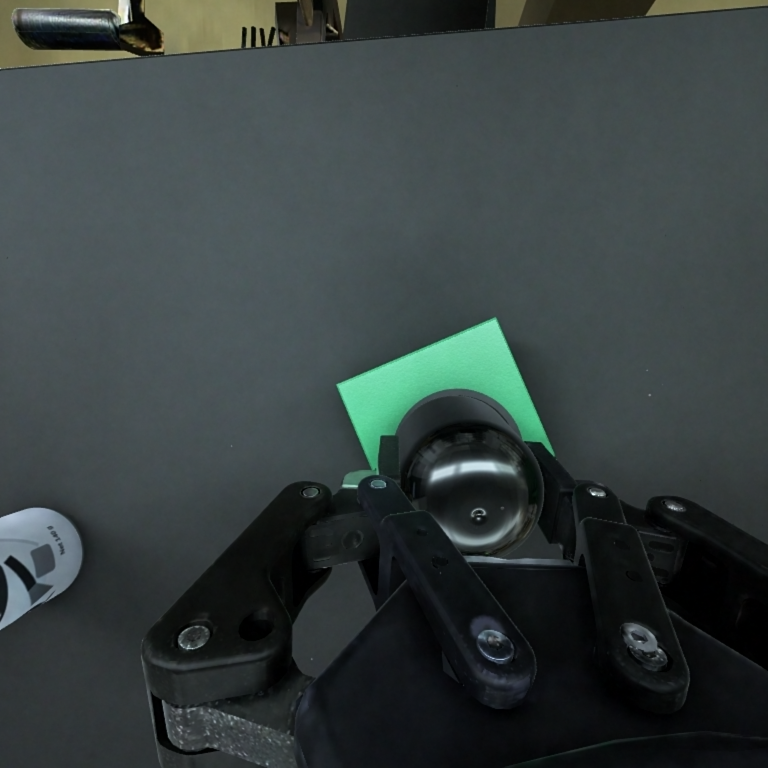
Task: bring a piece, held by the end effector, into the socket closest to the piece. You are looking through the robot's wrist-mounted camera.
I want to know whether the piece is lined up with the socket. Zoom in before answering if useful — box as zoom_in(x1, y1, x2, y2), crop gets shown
zoom_in(360, 350, 610, 600)
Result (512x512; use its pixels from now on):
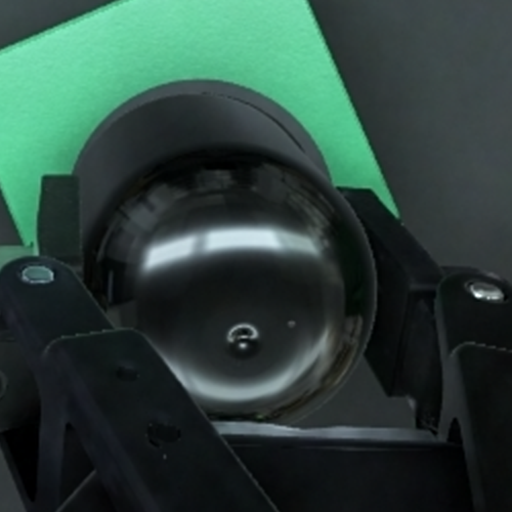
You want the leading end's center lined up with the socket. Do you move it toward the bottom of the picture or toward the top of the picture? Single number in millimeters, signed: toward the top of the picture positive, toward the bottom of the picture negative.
-1.3
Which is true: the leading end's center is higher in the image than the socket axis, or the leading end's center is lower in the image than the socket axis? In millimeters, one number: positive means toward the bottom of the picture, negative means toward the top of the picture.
-1.3
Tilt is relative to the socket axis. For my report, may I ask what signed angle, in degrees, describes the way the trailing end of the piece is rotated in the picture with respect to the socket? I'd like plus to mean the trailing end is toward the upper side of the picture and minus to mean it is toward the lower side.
-13°
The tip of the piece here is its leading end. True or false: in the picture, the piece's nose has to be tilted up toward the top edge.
False
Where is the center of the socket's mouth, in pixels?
(200, 213)
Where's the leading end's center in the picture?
(189, 211)
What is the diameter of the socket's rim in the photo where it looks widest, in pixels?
243 px
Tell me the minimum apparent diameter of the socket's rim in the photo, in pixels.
239 px
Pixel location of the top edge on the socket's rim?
(200, 92)
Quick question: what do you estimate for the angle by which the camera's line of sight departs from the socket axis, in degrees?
12°
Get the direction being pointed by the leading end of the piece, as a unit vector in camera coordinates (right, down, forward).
[0.01, -0.21, 0.98]
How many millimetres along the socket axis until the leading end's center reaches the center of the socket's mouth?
Unclear from nearly end-on: about 0 to 16 mm. A look from the side would settle it.
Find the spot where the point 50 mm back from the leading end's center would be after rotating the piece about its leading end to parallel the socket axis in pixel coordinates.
(233, 265)
